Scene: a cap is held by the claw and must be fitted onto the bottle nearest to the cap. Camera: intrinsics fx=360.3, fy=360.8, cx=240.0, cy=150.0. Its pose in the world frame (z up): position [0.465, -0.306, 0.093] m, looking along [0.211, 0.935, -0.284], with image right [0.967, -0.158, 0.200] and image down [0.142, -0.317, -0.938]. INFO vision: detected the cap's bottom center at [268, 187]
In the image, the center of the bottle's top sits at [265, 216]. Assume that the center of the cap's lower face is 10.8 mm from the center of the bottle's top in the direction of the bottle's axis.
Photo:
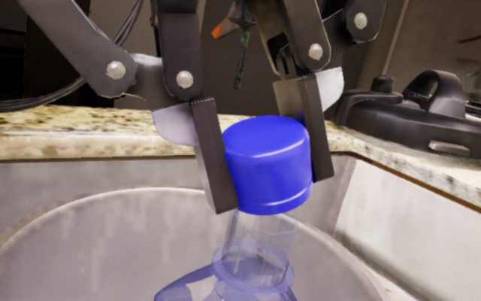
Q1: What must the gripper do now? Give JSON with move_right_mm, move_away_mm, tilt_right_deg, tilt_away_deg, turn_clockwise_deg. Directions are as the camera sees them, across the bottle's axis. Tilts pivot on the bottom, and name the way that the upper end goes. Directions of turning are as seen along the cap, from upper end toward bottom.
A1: {"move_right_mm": 1.6, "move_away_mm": -1.3, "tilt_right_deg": 16, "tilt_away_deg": 16, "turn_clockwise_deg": 0}

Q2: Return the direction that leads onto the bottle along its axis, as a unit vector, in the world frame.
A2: [0.00, 0.00, -1.00]

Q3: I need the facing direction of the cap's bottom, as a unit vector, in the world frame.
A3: [0.35, 0.16, -0.92]

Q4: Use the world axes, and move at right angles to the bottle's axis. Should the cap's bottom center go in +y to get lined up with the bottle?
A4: No
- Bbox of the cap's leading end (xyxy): [225, 164, 312, 215]
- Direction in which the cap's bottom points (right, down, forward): [0.13, 0.87, 0.48]
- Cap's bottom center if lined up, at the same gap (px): [272, 189]
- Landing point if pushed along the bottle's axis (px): [261, 213]
